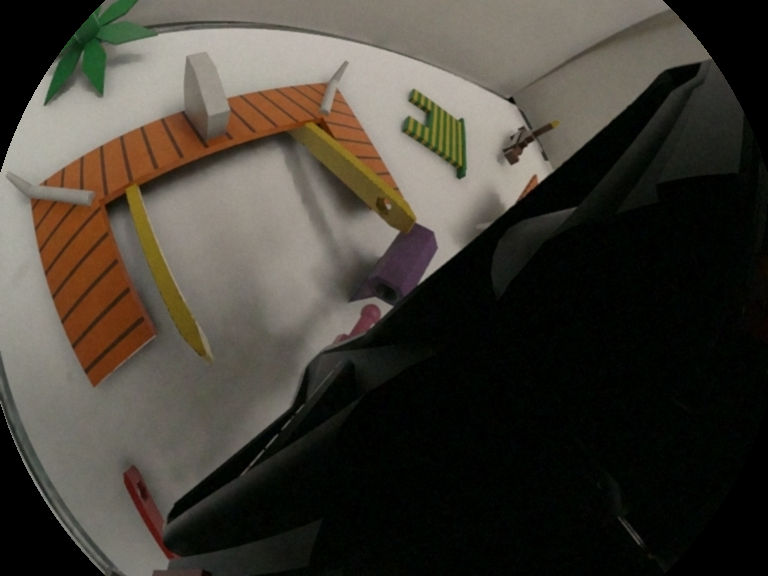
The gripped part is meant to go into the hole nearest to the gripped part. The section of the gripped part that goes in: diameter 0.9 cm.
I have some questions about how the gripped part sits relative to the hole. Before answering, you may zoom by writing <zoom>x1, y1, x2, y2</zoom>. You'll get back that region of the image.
<zoom>330, 250, 430, 350</zoom>
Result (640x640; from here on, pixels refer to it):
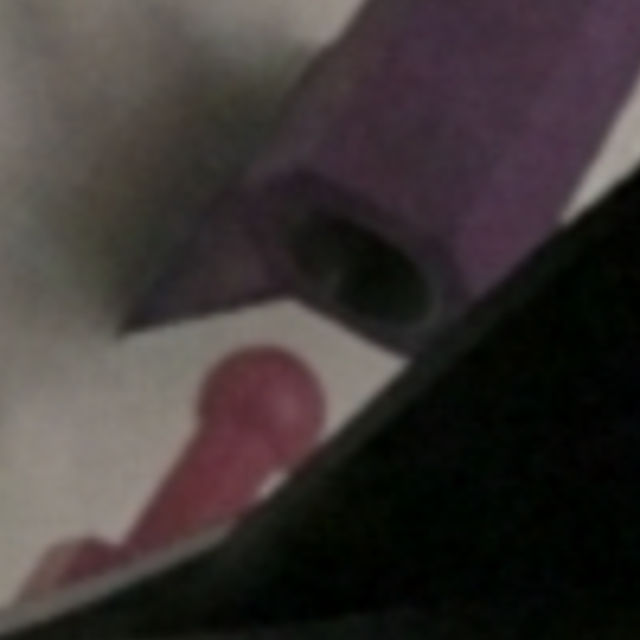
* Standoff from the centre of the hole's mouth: 5 mm
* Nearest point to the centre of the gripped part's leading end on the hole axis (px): (320, 328)
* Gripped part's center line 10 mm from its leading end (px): (220, 472)
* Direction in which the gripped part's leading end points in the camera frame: [0.44, -0.68, 0.59]
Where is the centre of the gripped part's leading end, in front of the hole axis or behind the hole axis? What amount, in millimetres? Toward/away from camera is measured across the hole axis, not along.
Behind, 7 mm
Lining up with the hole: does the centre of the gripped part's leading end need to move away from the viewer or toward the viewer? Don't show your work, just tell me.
Toward
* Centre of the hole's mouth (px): (357, 269)
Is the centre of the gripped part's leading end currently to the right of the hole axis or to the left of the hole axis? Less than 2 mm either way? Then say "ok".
ok
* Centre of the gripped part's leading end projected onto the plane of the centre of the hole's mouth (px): (327, 306)
